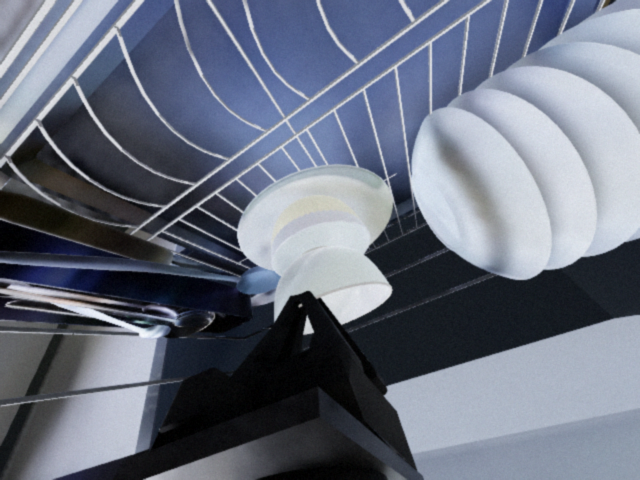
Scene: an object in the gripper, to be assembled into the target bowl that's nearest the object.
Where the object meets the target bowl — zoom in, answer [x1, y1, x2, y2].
[190, 190, 410, 410]
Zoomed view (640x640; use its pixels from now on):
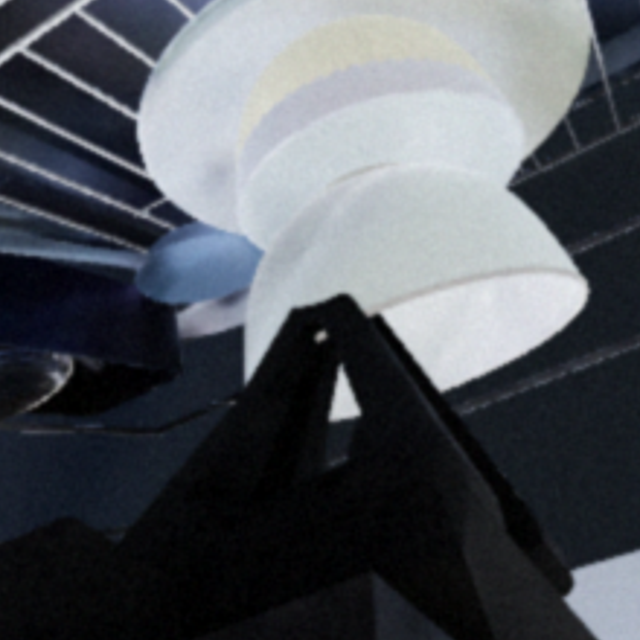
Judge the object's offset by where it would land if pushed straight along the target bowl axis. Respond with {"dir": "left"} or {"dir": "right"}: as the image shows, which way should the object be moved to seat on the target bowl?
{"dir": "right"}
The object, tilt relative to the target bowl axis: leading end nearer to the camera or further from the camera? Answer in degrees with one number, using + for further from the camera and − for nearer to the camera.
+0.4
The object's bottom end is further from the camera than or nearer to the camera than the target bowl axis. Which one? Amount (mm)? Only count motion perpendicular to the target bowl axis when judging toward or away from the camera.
Can't tell exactly from this view: probably between 3.0 mm nearer and 7.0 mm further. I'd look again from closer, or from another side.
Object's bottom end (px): (370, 201)
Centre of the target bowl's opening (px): (386, 189)
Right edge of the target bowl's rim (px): (519, 147)
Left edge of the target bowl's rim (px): (251, 231)
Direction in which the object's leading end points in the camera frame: [-0.29, -0.77, 0.57]
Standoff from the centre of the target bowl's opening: 2.2 mm
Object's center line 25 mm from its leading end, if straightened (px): (388, 258)
